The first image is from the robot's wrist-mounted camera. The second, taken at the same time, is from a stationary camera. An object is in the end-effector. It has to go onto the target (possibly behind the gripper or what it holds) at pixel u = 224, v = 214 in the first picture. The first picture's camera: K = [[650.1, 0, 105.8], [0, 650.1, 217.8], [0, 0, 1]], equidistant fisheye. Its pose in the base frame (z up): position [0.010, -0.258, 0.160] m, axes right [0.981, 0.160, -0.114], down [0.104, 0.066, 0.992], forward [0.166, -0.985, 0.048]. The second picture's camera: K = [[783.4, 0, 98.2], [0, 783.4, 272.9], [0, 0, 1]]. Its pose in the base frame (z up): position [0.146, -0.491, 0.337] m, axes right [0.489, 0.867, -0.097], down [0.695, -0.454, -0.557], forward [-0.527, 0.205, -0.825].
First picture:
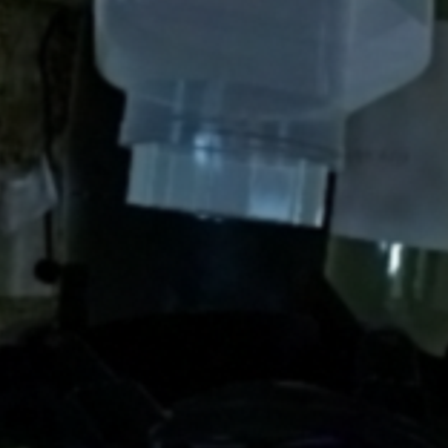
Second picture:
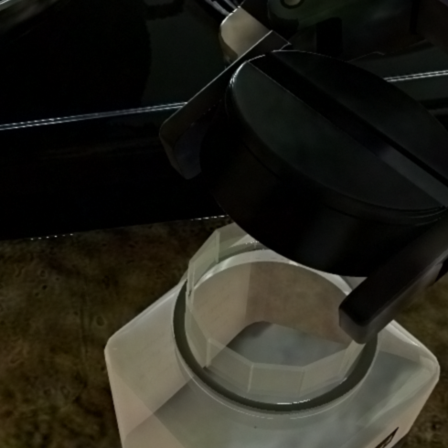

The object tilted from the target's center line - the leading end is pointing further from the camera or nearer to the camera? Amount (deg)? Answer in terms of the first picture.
further, 20°
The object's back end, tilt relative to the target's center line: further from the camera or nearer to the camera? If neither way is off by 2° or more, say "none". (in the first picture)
nearer
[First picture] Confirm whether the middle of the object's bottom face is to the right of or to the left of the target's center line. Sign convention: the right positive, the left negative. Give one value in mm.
-1.7
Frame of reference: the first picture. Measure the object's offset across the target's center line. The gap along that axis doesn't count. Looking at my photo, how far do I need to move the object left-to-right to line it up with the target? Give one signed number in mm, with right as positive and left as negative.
+1.7 mm
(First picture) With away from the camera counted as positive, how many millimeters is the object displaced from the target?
-10.4 mm
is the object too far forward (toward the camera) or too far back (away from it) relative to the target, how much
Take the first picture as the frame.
too far forward, 10.4 mm
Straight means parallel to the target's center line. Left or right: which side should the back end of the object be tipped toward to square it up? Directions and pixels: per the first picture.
Left
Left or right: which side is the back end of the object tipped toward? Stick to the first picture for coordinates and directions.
Right
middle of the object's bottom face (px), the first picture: (202, 331)
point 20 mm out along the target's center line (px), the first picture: (214, 293)
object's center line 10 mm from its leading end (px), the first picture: (203, 373)
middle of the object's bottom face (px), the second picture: (309, 188)
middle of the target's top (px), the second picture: (279, 287)
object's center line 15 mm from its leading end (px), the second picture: (340, 139)
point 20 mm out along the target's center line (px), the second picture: (287, 241)
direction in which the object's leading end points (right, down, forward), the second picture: [-0.26, 0.65, 0.71]
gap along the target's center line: 28.0 mm
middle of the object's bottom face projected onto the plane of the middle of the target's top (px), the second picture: (296, 257)
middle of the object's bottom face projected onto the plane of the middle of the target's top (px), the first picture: (217, 214)
